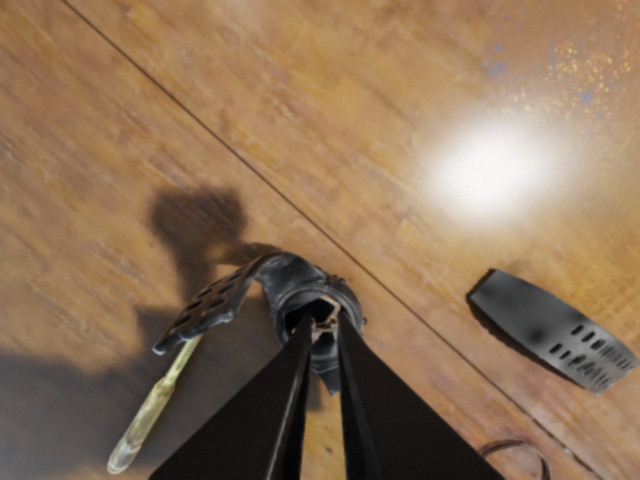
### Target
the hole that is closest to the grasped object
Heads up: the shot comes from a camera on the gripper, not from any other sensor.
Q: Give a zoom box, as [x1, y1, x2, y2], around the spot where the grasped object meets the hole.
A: [240, 250, 420, 430]
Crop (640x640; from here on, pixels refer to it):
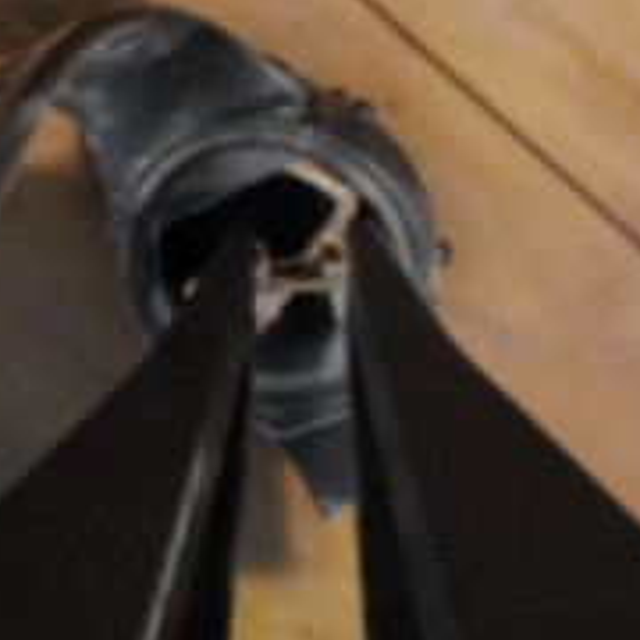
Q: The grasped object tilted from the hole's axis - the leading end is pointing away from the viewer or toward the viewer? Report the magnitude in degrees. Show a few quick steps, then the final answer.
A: If it were straight, the grasped object would be seen about 32° from end-on
It's seen about 53° from end-on
Its tail end leans 53 - 32 = 21° away from the viewer, so its leading end points toward the viewer
Answer: 21 degrees toward
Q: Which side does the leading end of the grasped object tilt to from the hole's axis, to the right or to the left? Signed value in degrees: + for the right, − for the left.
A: -8
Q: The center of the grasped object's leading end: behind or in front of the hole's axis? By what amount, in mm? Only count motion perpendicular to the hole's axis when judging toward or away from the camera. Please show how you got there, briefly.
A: Leading end at [300, 269], hole at [268, 271]
Gap along the axis ≈ 3.5 mm
Pushed straight in, it lands at [302, 255]
Its miss has a component of 23.3 px toward the viewer
Scale that way ≈ 6.39 px/mm
Offset = 23.3 / 6.39 = 3.6 mm
Answer: 3.6 mm in front
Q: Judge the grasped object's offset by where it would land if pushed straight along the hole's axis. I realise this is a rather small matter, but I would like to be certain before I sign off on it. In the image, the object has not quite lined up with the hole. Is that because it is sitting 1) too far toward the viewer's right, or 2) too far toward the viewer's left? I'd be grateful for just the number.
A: 1
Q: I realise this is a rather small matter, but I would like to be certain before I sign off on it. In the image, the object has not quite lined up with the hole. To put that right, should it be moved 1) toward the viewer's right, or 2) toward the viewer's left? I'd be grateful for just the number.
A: 2
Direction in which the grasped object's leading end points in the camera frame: [0.03, -0.53, 0.85]
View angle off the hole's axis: 32 degrees
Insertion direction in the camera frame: [0.12, -0.18, 0.98]
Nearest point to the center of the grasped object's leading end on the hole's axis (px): [265, 285]
